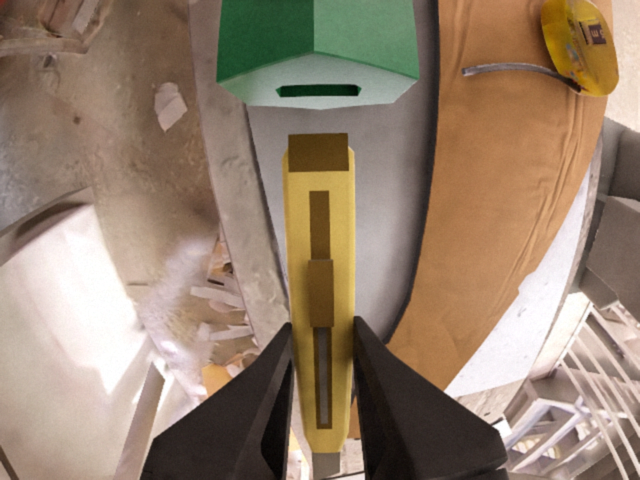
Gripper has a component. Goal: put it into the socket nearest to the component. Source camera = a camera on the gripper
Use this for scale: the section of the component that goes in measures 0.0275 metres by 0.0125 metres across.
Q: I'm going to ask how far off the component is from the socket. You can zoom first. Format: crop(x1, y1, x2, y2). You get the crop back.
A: crop(150, 20, 520, 390)
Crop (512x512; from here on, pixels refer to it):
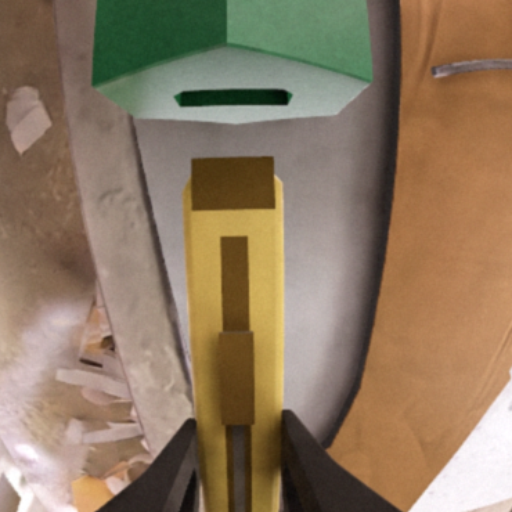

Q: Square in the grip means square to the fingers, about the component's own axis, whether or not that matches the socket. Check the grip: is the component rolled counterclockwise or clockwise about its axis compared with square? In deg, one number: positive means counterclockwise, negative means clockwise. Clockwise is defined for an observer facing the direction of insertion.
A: 0

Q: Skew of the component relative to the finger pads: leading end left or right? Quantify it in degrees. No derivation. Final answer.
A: 0°

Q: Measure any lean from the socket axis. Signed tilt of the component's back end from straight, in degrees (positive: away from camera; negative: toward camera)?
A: -11°

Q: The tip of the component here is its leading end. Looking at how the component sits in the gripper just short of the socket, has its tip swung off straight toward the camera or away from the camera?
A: Its tip has swung 11° away from the camera.

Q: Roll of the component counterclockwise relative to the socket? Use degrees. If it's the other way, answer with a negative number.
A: -1

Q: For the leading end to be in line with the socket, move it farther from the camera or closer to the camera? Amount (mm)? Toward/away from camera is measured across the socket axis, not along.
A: farther, 1.6 mm
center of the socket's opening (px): (233, 97)
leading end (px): (232, 163)
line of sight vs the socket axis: 75°
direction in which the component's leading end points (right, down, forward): [-0.02, -1.00, -0.08]
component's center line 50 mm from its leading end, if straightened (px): (234, 332)
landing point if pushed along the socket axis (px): (231, 96)
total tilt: 11°
